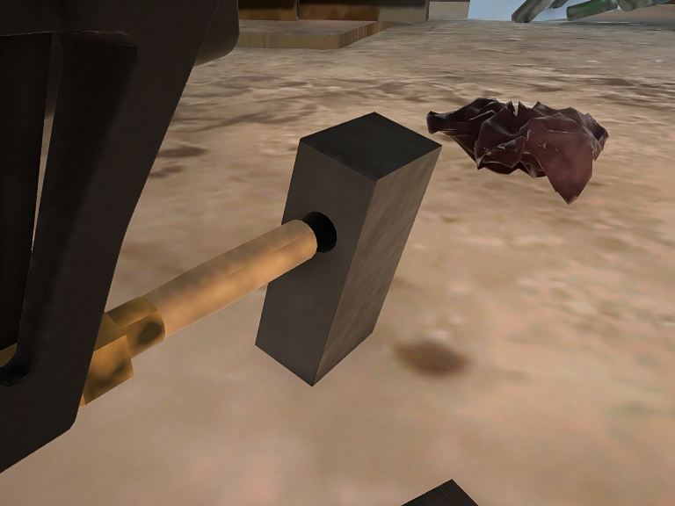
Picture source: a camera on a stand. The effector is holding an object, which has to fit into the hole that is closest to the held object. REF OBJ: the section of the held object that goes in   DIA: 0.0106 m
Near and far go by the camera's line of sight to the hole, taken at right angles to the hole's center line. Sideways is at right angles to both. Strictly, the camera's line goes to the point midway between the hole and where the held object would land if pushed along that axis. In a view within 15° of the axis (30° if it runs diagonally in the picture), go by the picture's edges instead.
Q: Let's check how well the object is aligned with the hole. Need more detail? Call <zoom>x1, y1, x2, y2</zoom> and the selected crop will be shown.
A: <zoom>170, 120, 360, 310</zoom>
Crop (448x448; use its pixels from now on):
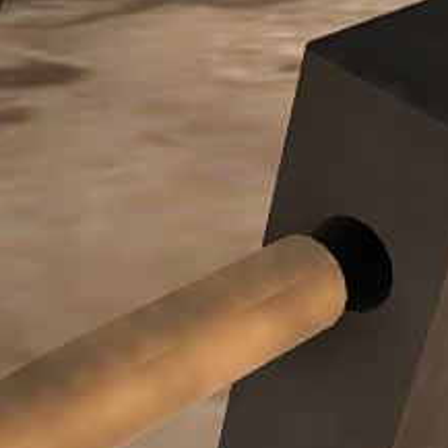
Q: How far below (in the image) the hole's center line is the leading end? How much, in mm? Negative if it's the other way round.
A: -0.7
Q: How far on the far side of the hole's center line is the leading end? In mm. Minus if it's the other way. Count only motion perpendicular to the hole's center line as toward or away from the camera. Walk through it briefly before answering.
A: Leading end at (306, 281), hole at (350, 264)
Gap along the axis ≈ 9.1 mm
Pushed straight in, it lands at (355, 254)
Its miss has a component of 9.5 px closer to the camera
Scale that way ≈ 6.5 px/mm
Offset = 9.5 / 6.5 = 1.5 mm
=> -1.5
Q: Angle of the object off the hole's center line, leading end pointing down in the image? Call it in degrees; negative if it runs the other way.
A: 1
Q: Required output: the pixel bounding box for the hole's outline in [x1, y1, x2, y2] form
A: [308, 215, 393, 312]
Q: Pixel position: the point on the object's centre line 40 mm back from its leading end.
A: (20, 433)
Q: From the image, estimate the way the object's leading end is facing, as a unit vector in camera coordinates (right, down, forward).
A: [0.58, -0.35, 0.74]
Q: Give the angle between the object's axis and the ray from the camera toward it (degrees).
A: 45°
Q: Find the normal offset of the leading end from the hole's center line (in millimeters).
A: 1.6 mm
